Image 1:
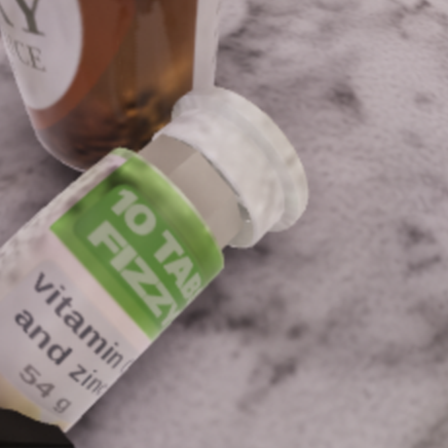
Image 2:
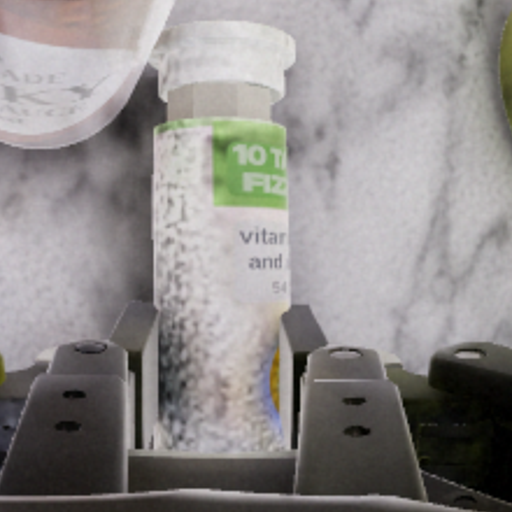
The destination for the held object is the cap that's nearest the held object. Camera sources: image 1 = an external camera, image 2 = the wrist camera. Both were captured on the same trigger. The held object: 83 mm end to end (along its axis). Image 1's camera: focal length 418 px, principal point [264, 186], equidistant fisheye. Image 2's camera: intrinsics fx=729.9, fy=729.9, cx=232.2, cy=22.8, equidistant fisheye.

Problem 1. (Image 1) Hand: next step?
Move the held object 1.8 mm toward the bottom of the picture and 1.9 mm to the far side. Then push it straight in.
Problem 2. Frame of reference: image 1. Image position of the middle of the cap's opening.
[199, 194]
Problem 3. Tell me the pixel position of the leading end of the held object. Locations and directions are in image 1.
[195, 185]
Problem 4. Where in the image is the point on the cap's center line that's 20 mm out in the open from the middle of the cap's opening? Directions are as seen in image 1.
[123, 264]
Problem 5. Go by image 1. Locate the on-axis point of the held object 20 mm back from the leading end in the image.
[117, 257]
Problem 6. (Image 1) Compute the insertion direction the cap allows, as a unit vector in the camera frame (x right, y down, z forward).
[0.62, -0.61, 0.49]
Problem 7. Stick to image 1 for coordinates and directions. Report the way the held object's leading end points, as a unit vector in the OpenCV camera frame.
[0.62, -0.62, 0.48]
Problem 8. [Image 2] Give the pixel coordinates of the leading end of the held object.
[220, 94]
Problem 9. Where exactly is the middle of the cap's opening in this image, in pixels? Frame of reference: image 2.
[221, 96]
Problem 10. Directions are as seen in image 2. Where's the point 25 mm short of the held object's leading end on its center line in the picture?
[220, 206]
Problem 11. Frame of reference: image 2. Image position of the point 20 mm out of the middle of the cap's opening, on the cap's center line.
[221, 184]
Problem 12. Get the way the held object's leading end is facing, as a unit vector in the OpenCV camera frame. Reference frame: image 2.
[-0.01, -0.94, 0.33]
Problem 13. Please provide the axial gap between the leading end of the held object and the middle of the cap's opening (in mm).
0.2
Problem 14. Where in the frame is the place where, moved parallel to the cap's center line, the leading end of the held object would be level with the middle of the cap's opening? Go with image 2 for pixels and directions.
[220, 93]
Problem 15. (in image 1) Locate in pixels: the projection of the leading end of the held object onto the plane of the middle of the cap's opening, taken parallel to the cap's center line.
[196, 184]
